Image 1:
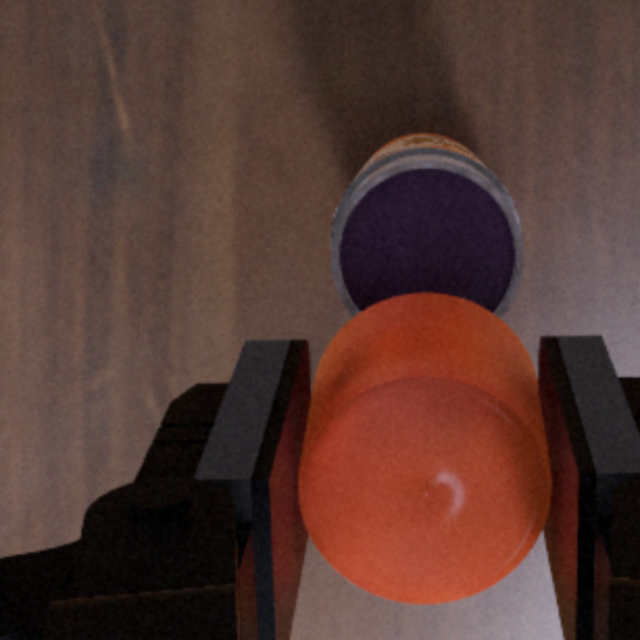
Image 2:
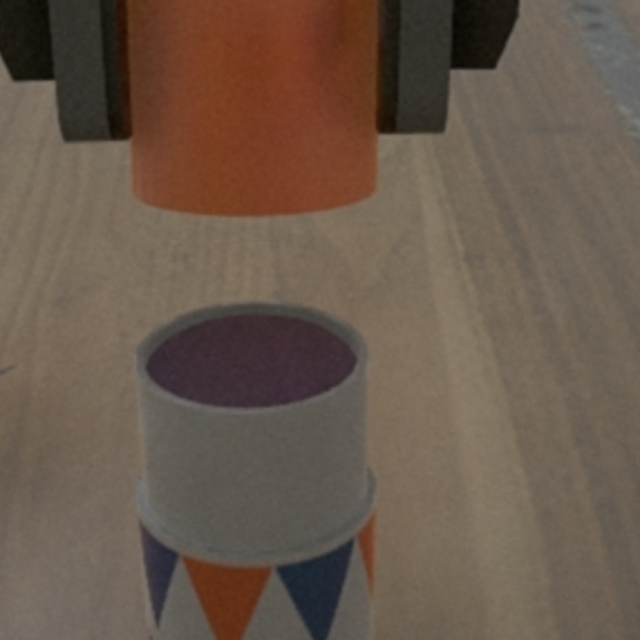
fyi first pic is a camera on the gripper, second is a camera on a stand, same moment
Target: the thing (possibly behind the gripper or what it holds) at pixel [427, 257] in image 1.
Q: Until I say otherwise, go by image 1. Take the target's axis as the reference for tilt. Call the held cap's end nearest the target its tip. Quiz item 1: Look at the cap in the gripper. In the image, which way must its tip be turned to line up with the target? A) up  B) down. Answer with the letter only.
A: B
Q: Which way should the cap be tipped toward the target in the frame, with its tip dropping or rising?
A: dropping
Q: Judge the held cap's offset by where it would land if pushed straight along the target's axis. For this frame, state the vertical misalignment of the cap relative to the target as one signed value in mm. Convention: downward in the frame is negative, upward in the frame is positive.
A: -15.8 mm
